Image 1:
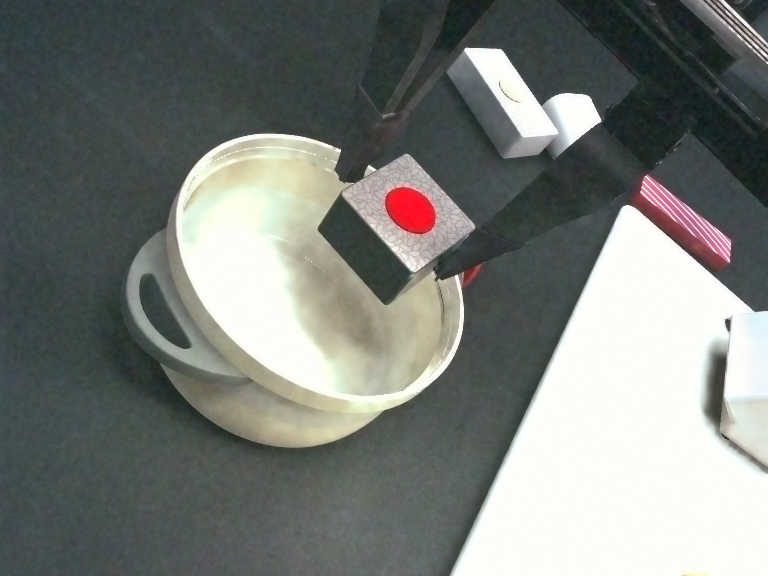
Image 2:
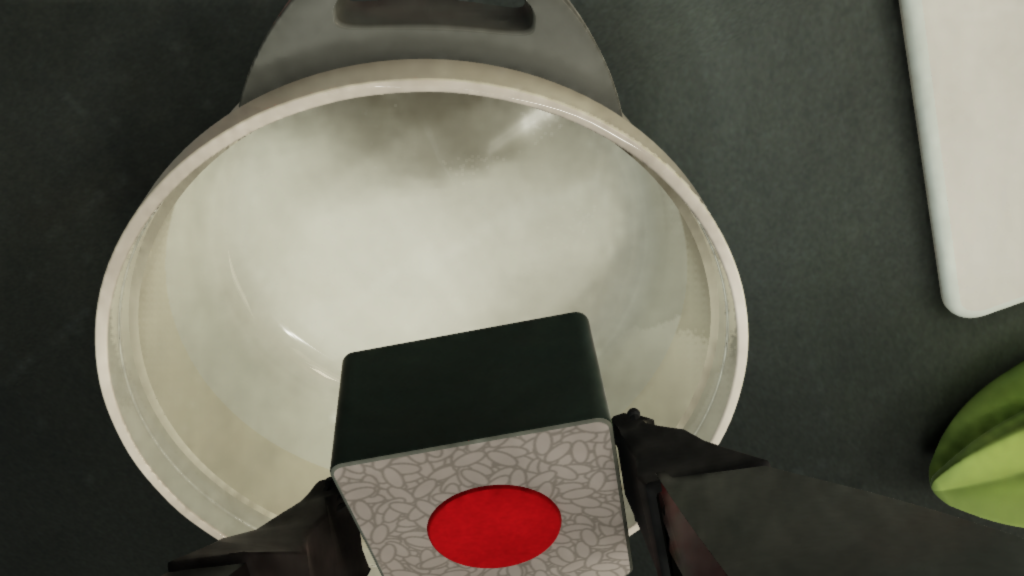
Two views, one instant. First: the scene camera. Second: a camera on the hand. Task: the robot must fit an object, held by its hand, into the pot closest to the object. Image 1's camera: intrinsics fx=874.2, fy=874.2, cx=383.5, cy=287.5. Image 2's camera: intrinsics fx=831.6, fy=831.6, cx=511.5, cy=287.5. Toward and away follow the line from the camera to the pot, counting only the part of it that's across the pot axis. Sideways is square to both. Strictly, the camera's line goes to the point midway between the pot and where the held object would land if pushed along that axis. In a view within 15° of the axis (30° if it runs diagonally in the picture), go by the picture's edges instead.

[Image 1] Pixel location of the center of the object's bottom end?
[383, 245]
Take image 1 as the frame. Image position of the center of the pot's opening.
[331, 256]
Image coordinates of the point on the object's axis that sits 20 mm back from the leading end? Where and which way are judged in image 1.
[408, 213]
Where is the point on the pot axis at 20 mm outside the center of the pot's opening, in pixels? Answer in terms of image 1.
[357, 224]
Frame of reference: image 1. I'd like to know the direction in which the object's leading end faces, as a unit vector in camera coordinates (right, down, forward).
[-0.42, 0.50, 0.76]
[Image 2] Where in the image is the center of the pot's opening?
[433, 390]
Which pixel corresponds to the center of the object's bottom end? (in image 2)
[486, 410]
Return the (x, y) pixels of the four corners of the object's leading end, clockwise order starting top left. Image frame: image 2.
[339, 348], [585, 302], [610, 462], [403, 498]
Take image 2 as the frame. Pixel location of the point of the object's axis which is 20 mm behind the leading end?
[494, 515]
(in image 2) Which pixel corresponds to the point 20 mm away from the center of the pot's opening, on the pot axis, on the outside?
[432, 470]
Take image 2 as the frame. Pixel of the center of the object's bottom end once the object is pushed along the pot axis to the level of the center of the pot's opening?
[481, 349]
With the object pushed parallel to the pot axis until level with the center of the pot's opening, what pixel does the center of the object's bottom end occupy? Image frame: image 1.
[361, 270]
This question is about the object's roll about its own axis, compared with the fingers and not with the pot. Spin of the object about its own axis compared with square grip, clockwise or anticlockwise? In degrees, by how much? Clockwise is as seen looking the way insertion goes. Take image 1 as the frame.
Clockwise, 1 degree
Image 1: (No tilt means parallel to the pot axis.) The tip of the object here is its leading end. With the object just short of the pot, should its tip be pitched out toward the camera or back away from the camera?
Out toward the camera
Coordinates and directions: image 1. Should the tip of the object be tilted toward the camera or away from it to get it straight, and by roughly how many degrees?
Toward the camera, 6°
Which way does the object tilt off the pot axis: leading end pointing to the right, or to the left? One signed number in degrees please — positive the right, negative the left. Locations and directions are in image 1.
2
